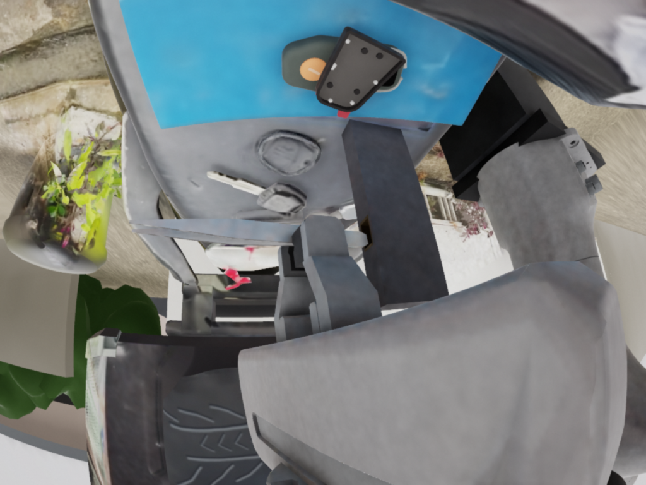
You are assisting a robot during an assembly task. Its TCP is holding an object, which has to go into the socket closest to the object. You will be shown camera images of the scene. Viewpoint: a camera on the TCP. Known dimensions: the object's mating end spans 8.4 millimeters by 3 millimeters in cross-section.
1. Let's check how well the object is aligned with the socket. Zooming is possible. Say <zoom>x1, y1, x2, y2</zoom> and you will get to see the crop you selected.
<zoom>320, 200, 420, 300</zoom>
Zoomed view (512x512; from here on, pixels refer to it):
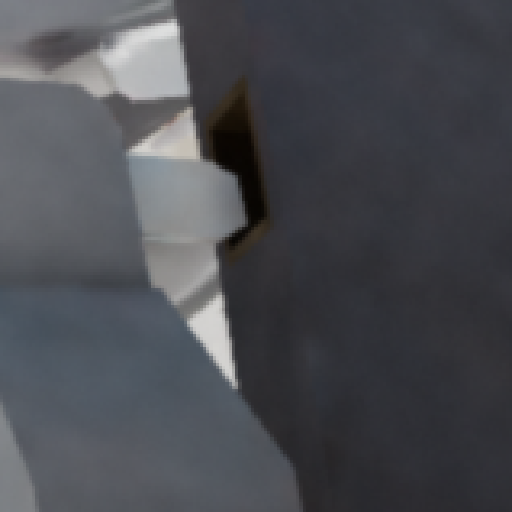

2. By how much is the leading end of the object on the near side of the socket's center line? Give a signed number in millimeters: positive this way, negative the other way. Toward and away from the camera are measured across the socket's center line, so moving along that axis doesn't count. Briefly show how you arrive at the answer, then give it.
Leading end at [237, 203], socket at [237, 171]
Gap along the axis ≈ 2.3 mm
Pushed straight in, it lands at [257, 204]
Its miss has a component of 22.3 px to the near side
Scale that way ≈ 4.47 px/mm
Offset = 22.3 / 4.47 = 5.0 mm
So: 5.0

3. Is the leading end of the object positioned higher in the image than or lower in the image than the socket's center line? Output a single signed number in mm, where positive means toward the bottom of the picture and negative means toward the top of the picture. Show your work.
Leading end at [237, 203], socket at [237, 171]
Gap along the axis ≈ 2.3 mm
Pushed straight in, it lands at [257, 204]
Its miss has a component of 32.5 px toward the bottom of the picture
Scale that way ≈ 9.98 px/mm
Offset = 32.5 / 9.98 = 3.3 mm
So: 3.3

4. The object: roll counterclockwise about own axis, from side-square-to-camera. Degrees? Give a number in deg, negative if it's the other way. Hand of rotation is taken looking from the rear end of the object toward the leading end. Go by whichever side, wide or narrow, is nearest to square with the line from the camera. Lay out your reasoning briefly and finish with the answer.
Across its leading end, its midline runs from [230, 173] to [243, 234]
Square to the camera, that would run from [239, 170] to [234, 236]
So it's rolled about 25° counterclockwise
So: 25

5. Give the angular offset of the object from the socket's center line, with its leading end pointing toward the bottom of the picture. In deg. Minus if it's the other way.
1

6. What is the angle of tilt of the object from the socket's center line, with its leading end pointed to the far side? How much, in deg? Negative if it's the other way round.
10
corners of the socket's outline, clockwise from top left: [243, 90], [266, 216], [230, 251], [209, 129]
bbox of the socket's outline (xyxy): [209, 90, 266, 251]
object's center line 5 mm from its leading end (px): [195, 201]
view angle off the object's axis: 53°
